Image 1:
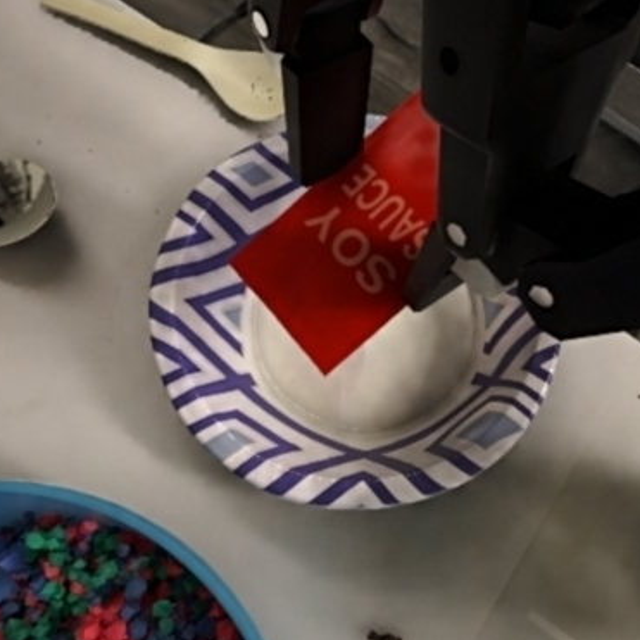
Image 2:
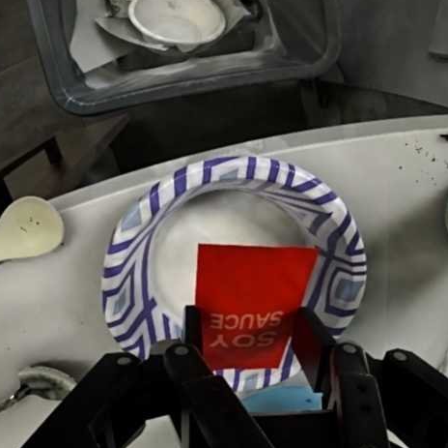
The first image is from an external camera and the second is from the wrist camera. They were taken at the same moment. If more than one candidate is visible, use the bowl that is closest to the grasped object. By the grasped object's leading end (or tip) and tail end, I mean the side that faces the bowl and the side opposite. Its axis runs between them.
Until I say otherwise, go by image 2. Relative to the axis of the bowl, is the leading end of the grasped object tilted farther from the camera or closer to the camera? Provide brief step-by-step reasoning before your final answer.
Leading end at (246, 318)
10 mm back along its center line: (248, 336)
If it were straight, that would be at (249, 332)
The difference has a component of 4.2 px farther from the camera
At about 1.77 px/mm, that's 4.2 / 1.77 = 2.4 mm
Its tail end leans asin(2.4 / 10) = 14° that way, so its leading end points closer to the camera
=> Closer

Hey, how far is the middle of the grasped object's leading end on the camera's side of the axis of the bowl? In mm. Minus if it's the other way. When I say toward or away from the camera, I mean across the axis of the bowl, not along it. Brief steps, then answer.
Image 2: leading end at (246, 318), bowl at (240, 297)
Image 1: leading end at (384, 224), bowl at (364, 292)
Let g be the gap along the axis, d the offset away from image 2's camera, and s the offset to the right in image 2
s ≈ 0.3 mm
In image 2 it looks 9.7 mm out along the axis: 0.57 g + 0.82 d = 9.7
In image 1 it looks 19.0 mm out along the axis: 0.31 g - 0.72 d - 0.61 s = 19.0
Solving: g = 34.2 mm, d = -11.9 mm
=> 11.9

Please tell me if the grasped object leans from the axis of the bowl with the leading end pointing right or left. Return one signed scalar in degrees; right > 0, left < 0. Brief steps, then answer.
Leading end at (246, 318)
10 mm back along its center line: (248, 336)
If it were straight, that would be at (249, 332)
The difference has a component of 2.2 px left
At about 2.32 px/mm, that's 2.2 / 2.32 = 0.9 mm
Its tail end leans asin(0.9 / 10) = 5° that way, so its leading end points right
=> 5

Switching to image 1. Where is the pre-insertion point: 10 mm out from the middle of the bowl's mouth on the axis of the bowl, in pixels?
(363, 282)

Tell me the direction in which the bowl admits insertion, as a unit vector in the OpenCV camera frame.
[-0.05, 0.23, 0.97]

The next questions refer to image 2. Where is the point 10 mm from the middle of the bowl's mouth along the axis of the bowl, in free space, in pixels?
(242, 308)

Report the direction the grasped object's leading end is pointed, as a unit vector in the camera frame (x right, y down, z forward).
[-0.04, -0.78, 0.63]

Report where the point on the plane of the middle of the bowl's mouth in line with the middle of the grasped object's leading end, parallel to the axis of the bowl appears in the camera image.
(235, 279)

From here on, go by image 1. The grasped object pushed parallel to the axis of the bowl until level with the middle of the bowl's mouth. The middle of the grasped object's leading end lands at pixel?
(383, 267)

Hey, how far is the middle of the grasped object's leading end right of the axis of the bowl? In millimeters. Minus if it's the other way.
7.2
